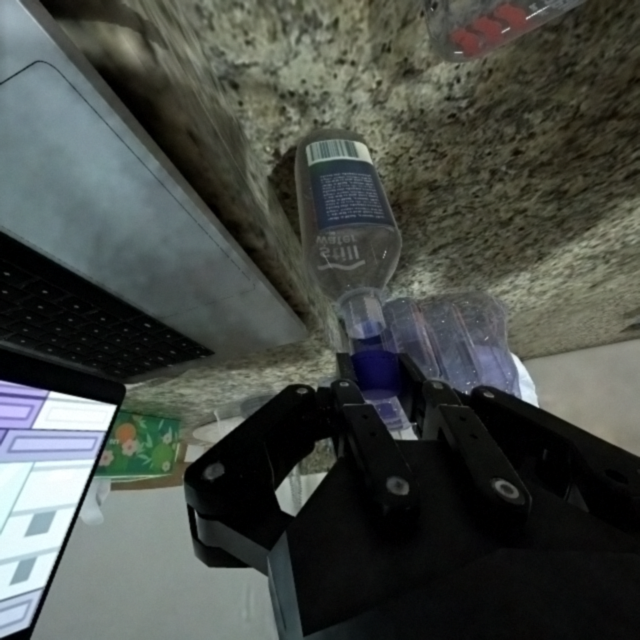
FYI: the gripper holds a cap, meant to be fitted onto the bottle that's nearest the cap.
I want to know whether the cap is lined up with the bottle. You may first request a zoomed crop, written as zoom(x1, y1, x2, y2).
zoom(310, 290, 430, 410)
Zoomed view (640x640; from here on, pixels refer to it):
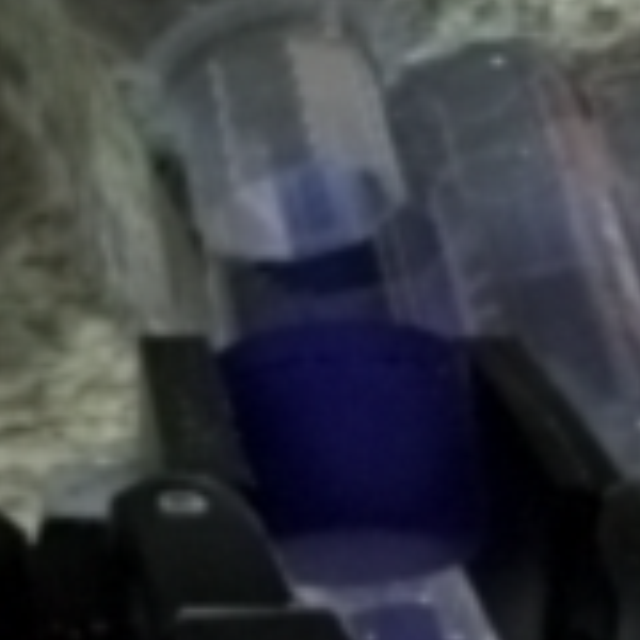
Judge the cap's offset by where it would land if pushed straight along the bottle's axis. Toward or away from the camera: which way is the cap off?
Away from the camera
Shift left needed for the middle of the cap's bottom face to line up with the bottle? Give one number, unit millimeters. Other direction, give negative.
-0.5
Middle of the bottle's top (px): x=301, y=214
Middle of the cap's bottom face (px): x=331, y=372
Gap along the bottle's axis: 17.0 mm
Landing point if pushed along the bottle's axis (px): x=301, y=236
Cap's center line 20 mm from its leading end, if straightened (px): x=370, y=553
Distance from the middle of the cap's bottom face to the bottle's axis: 5.6 mm
